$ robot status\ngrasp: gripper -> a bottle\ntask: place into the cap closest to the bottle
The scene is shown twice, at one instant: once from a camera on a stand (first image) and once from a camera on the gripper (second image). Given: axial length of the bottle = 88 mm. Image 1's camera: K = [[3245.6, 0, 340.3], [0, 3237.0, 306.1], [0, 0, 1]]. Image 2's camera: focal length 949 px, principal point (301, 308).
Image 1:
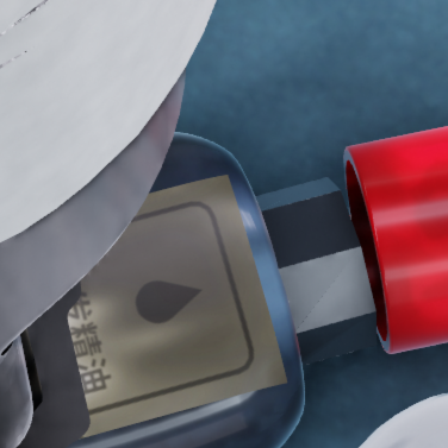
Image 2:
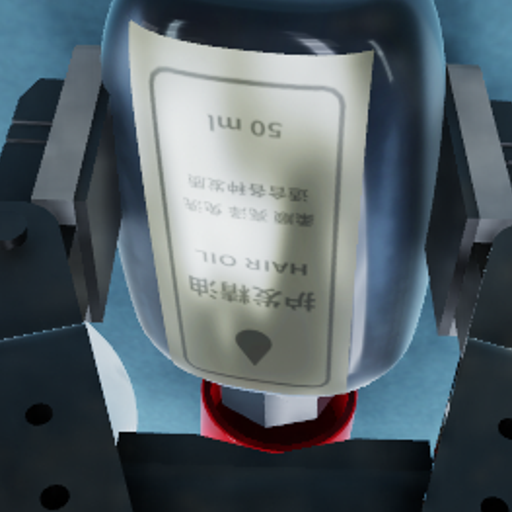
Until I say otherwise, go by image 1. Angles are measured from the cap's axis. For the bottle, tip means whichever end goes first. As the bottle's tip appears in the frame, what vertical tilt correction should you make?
Tip tilted down

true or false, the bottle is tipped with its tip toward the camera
false

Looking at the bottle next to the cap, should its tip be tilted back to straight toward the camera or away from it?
Its tip should be tilted back toward the camera.

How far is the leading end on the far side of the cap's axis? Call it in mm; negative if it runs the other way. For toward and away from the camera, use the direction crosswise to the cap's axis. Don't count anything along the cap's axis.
1.6

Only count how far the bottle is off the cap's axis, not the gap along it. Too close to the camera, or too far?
Too far.
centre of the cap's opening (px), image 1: (366, 250)
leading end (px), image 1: (352, 260)
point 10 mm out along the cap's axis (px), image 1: (300, 264)
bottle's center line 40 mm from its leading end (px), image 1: (91, 331)
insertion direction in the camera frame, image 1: [0.98, -0.20, 0.09]
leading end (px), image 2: (278, 373)
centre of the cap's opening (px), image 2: (279, 387)
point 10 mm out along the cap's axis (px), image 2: (283, 355)
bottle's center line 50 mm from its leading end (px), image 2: (275, 184)
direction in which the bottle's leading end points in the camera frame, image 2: [-0.01, 0.65, 0.76]
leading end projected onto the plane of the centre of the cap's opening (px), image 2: (277, 380)
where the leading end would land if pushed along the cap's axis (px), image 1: (366, 257)

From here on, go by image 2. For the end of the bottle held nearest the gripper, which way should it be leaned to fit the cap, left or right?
right

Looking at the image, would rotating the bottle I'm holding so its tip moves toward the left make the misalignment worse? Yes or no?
No
